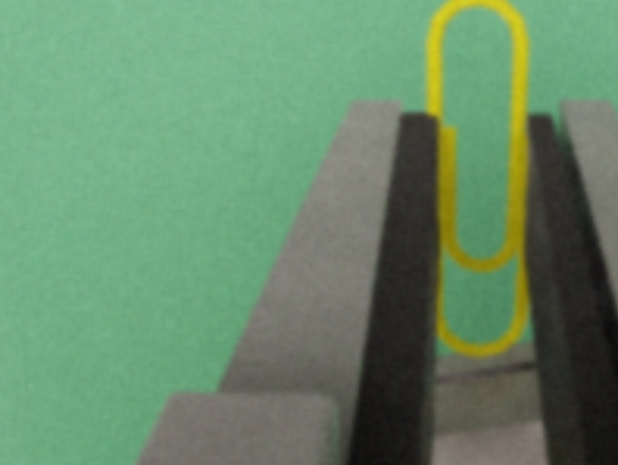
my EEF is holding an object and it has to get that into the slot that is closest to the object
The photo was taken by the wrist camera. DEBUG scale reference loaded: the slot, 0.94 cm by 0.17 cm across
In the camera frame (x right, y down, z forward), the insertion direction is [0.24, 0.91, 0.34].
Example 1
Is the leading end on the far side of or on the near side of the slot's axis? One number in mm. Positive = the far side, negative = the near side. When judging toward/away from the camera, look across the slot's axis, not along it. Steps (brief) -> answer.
Leading end at (478, 356), slot at (484, 373)
Gap along the axis ≈ 1.4 mm
Pushed straight in, it lands at (481, 370)
Its miss has a component of 3.2 px to the far side
Scale that way ≈ 5.17 px/mm
Offset = 3.2 / 5.17 = 0.6 mm
So: 0.6
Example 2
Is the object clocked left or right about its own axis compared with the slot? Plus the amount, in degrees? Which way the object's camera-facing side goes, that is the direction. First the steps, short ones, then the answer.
Across its leading end, its midline runs from (445, 355) to (511, 357)
Matched to the slot, that would run from (445, 354) to (511, 359)
So it's rolled about 4° right
So: 4 degrees right
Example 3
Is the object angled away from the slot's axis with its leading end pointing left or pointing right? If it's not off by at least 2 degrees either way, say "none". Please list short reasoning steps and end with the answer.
Leading end at (478, 356)
30 mm back along its center line: (484, 25)
If it were straight, that would be at (389, 28)
The difference has a component of 89.7 px right
At about 12.85 px/mm, that's 89.7 / 12.85 = 7.0 mm
Its back end leans asin(7.0 / 30) = 13° that way, so its leading end points left
So: Left
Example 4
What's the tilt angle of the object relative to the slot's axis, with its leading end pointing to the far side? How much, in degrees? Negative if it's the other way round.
8
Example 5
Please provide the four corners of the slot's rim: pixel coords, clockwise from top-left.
(436, 375), (536, 360), (535, 369), (433, 385)
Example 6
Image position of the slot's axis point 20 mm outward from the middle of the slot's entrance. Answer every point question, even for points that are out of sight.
(428, 162)
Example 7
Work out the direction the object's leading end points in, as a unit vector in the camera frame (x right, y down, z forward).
[-0.01, 0.89, 0.46]
